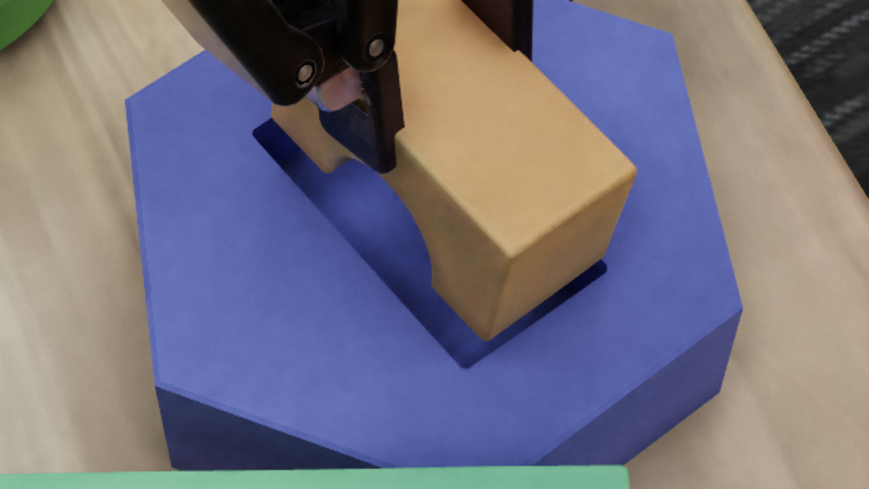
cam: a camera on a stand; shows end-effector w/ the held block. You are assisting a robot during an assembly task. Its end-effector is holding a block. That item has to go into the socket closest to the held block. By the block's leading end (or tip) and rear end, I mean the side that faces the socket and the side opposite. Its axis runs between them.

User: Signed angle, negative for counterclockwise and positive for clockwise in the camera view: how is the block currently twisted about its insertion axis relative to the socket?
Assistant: -3°

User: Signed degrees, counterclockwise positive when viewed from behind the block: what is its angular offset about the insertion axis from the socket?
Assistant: +3

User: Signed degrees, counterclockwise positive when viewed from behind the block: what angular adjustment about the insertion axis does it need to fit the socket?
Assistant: -3

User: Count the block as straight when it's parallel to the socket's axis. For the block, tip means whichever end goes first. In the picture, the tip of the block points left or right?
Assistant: left

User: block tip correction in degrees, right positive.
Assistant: 7

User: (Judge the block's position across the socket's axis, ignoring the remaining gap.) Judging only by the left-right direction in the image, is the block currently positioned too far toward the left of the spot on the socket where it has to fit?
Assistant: No

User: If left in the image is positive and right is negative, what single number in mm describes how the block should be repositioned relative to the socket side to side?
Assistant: +2.1 mm
